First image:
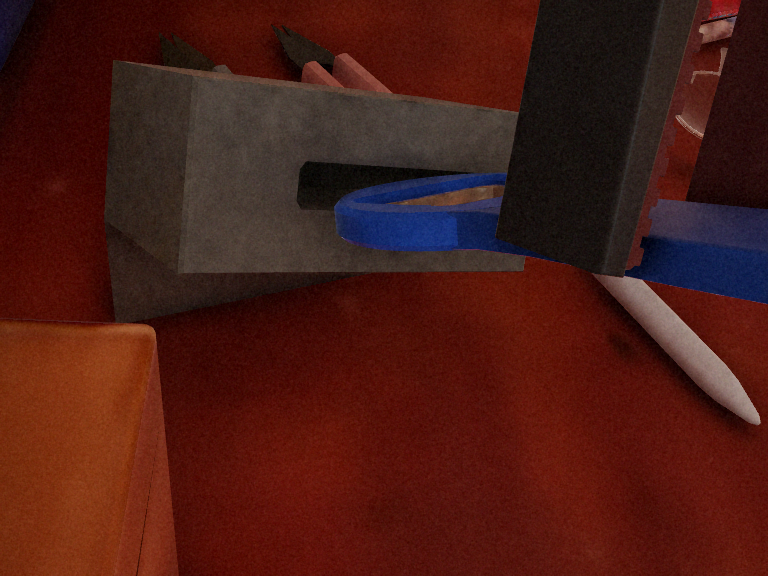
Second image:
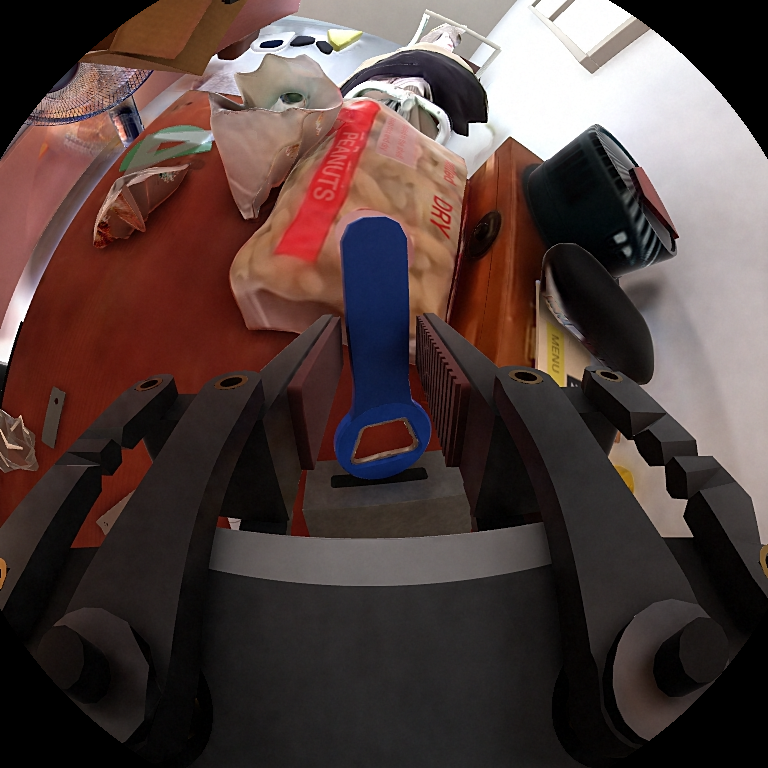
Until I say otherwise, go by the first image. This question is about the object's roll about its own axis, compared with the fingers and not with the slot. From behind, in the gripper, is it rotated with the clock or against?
against

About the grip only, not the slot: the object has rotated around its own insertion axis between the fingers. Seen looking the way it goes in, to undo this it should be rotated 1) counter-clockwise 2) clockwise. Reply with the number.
2

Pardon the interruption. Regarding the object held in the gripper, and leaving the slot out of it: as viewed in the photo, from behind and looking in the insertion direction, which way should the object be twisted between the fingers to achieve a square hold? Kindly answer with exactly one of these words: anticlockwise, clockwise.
clockwise

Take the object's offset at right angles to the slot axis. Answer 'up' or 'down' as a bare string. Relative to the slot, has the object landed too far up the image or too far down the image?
down

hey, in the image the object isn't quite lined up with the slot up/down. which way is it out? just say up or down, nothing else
down

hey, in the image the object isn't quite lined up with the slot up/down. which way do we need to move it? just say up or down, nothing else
up

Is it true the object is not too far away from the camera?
Yes

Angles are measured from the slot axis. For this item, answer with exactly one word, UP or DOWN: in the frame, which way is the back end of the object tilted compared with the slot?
UP

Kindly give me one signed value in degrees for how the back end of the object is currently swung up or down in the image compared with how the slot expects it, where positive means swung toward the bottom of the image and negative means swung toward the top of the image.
-6°

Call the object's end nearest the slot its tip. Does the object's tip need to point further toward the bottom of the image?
No

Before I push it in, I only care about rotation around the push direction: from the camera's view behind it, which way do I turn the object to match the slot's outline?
Clockwise

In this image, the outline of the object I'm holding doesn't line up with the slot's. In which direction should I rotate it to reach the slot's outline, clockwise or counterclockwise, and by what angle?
Clockwise, 11°.
